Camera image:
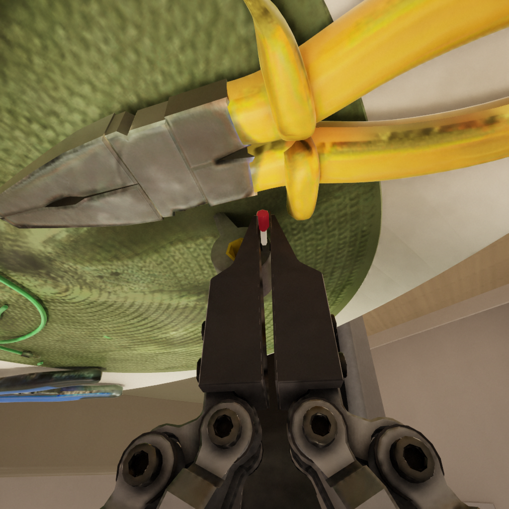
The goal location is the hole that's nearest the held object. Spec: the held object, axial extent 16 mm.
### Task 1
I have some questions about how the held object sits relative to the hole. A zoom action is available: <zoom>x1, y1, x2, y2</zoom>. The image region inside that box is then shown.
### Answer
<zoom>200, 200, 320, 320</zoom>
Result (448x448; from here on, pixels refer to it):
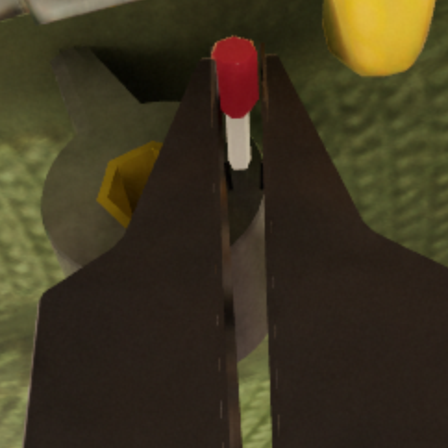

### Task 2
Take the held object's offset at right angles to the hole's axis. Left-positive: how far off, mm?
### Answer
-9 mm

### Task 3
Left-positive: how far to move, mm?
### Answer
9 mm

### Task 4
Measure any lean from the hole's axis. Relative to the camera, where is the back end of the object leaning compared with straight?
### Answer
Away from the camera

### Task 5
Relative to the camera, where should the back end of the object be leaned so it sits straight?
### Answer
Toward the camera

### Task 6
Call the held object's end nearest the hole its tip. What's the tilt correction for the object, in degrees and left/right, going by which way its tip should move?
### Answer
5° right

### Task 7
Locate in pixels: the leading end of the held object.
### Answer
[239, 164]

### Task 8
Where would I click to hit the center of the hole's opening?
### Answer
[152, 184]

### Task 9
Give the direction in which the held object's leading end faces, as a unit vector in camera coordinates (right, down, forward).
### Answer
[0.06, 0.65, 0.75]

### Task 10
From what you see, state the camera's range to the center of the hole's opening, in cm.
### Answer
10.9 cm

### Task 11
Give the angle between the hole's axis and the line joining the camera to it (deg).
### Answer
40

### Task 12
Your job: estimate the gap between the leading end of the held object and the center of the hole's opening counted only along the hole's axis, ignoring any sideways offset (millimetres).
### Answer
1

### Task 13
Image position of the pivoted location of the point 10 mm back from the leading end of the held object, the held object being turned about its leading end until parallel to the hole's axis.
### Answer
[228, 98]

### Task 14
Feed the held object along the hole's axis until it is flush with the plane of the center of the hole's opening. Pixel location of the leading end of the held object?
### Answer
[240, 173]
